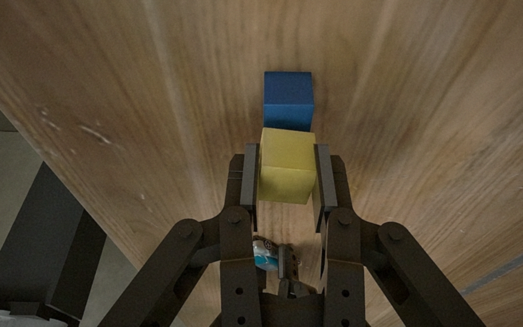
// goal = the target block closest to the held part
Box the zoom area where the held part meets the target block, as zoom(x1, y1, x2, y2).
zoom(220, 80, 360, 220)
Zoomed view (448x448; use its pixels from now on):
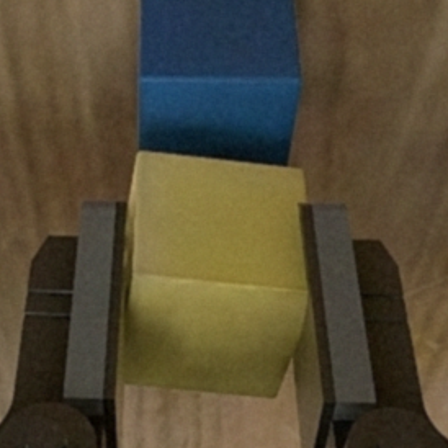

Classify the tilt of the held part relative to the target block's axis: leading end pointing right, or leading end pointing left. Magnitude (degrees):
0°

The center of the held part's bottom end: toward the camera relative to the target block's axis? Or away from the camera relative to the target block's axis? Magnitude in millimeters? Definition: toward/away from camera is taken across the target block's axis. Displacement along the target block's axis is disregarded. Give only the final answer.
away, 6.8 mm

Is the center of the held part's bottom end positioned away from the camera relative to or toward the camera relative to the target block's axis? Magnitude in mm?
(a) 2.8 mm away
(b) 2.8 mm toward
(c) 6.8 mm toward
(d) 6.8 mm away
d

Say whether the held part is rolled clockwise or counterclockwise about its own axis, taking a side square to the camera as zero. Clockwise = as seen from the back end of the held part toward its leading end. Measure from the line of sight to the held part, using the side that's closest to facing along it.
clockwise

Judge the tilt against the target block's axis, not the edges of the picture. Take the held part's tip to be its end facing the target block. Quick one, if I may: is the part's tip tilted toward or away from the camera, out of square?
Away

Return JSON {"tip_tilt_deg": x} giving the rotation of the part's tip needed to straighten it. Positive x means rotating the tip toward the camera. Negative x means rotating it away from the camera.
{"tip_tilt_deg": 6}

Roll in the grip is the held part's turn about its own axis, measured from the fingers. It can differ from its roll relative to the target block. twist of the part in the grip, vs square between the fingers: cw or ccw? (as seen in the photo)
cw

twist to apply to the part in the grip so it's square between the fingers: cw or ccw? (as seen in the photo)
ccw

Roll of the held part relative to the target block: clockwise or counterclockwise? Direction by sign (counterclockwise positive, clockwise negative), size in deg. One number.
-7
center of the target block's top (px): [215, 135]
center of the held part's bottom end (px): [206, 215]
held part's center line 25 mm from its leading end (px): [209, 338]
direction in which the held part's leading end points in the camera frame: [0.03, -0.75, 0.66]
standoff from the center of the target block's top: 11.2 mm
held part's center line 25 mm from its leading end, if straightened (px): [209, 348]
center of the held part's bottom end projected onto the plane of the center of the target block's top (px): [205, 163]
